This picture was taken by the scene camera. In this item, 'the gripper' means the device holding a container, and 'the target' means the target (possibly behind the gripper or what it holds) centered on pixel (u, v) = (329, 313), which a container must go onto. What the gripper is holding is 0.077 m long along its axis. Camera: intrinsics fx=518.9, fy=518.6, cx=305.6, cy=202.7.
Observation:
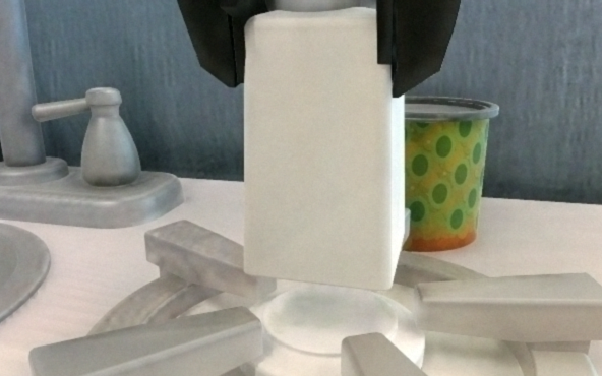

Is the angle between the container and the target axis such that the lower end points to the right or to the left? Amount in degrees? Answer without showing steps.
0.9° right

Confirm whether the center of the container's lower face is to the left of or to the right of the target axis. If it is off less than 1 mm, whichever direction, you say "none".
none

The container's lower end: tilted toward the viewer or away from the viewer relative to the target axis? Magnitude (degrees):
3.6° away

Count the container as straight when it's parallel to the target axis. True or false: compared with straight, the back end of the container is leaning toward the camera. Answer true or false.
true

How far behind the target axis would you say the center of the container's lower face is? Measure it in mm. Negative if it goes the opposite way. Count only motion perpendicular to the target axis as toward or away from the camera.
-0.6

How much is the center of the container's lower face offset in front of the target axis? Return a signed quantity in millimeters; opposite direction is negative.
0.6

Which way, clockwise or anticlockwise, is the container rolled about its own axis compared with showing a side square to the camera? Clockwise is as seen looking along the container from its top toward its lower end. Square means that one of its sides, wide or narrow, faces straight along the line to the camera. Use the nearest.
Clockwise
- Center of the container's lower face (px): (329, 251)
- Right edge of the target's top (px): (398, 315)
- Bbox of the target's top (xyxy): [261, 283, 396, 352]
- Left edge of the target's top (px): (261, 312)
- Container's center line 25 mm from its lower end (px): (329, 156)
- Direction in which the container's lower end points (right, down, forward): [0.02, 0.93, 0.36]

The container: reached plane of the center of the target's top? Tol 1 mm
No
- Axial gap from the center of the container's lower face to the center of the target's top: 18.2 mm
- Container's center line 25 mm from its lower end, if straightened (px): (331, 155)
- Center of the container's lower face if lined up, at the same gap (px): (330, 250)
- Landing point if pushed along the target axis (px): (329, 314)
